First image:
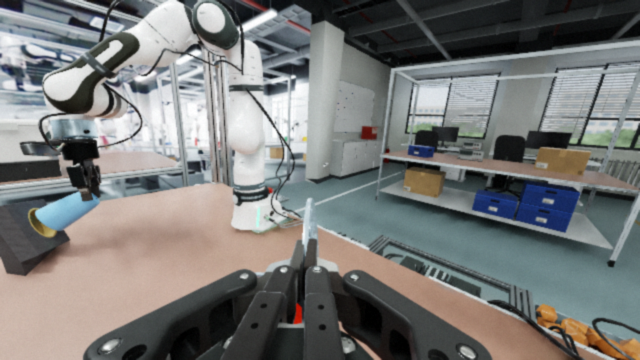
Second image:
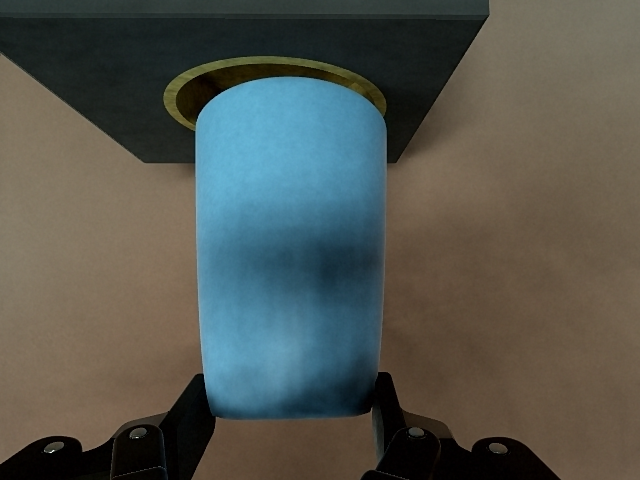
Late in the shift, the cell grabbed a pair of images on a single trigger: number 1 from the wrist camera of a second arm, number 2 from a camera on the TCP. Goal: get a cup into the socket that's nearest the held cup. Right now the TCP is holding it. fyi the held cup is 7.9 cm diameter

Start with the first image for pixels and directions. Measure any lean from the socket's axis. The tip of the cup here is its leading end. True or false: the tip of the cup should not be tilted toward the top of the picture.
False
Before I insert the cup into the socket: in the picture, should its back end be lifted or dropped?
Dropped
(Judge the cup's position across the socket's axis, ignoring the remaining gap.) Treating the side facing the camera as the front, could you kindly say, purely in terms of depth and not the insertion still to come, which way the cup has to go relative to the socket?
Toward the front
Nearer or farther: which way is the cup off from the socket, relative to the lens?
Farther
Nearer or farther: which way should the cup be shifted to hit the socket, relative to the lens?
Nearer
